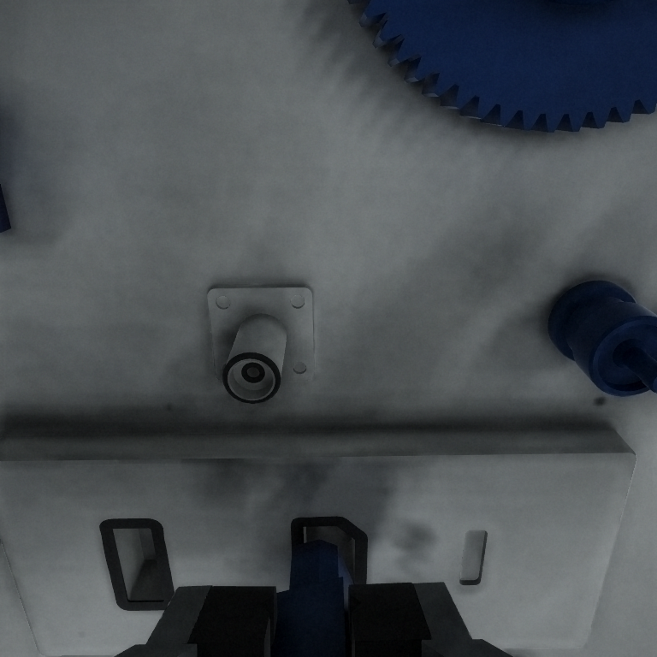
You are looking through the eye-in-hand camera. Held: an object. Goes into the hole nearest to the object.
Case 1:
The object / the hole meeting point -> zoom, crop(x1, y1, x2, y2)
crop(210, 447, 420, 657)
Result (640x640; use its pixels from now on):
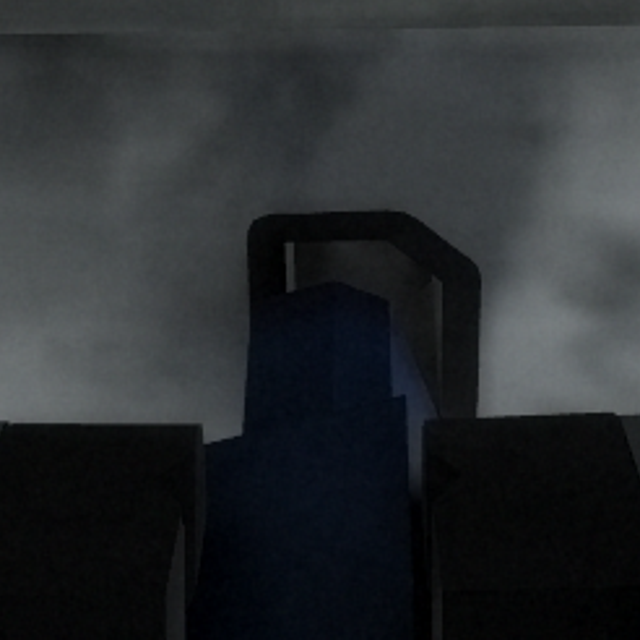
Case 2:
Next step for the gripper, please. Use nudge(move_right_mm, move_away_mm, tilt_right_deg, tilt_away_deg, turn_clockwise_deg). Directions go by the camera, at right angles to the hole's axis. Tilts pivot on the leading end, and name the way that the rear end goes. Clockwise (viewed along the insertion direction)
nudge(0.4, -0.4, 0, 0, 0)
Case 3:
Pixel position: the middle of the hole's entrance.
[364, 353]
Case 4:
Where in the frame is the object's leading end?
[359, 387]
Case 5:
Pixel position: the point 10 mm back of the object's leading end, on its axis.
[361, 534]
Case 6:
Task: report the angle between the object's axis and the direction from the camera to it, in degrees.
49
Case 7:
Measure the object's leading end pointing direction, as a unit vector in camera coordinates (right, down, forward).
[-0.01, -0.40, 0.91]
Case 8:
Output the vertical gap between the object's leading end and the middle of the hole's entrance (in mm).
2.2
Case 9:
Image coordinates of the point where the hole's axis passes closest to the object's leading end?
[365, 381]
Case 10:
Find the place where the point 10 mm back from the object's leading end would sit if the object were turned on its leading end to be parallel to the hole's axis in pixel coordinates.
[360, 533]
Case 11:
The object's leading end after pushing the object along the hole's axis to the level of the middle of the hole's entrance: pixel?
[358, 358]
